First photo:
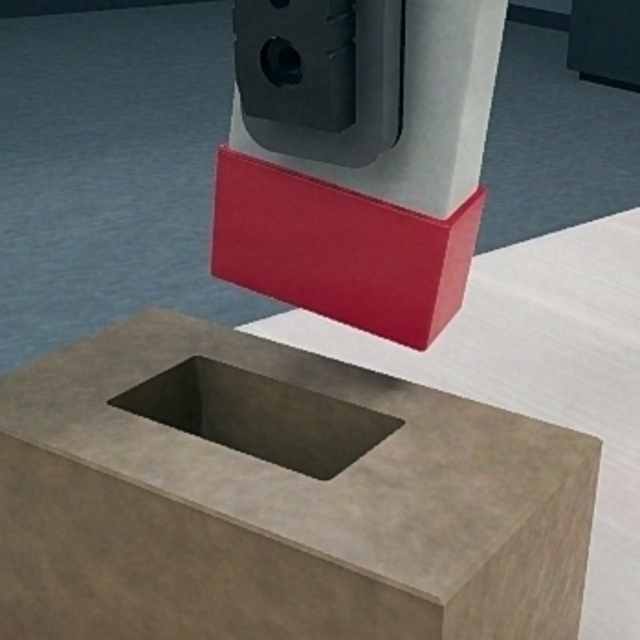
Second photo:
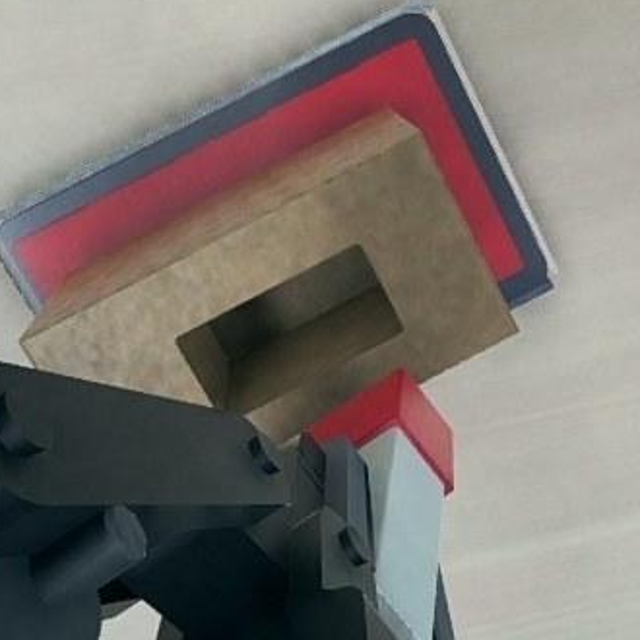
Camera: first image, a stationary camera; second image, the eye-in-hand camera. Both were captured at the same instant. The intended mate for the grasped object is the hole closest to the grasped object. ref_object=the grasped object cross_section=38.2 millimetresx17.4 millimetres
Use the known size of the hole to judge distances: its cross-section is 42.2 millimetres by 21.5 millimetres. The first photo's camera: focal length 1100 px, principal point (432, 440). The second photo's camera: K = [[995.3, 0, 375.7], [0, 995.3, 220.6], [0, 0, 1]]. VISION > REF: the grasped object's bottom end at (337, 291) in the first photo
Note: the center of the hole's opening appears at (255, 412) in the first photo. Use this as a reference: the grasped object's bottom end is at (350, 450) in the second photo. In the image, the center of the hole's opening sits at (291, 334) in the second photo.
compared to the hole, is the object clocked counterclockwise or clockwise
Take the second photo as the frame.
counterclockwise
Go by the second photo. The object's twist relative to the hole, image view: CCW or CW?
CCW
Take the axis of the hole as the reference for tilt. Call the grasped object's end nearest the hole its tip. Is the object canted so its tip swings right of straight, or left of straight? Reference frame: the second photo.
Right
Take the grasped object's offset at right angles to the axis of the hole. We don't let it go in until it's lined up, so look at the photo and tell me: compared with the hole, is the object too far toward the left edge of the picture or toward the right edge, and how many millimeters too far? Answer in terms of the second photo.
Toward the right edge, 8 mm
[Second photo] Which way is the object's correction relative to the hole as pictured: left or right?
Left
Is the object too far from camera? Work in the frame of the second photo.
Yes
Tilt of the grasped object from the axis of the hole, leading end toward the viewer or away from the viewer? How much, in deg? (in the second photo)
toward, 1°
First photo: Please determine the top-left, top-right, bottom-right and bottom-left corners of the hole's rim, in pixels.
(103, 402), (196, 354), (409, 421), (327, 483)
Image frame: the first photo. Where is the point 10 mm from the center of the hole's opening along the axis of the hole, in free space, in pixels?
(252, 352)
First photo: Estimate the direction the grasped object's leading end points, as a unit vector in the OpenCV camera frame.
[-0.17, 0.79, 0.59]
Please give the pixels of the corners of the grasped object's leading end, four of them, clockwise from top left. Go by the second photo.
(248, 466), (402, 365), (455, 433), (301, 530)
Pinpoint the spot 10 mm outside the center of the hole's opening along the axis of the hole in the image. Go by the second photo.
(292, 351)
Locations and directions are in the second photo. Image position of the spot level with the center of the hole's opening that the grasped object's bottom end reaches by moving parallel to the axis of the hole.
(345, 425)
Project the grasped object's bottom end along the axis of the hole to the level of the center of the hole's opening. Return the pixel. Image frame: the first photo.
(338, 358)
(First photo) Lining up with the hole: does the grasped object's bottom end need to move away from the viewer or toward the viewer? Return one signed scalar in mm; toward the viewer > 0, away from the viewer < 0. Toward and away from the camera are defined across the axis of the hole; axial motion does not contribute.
19
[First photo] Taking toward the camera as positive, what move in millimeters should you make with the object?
19 mm
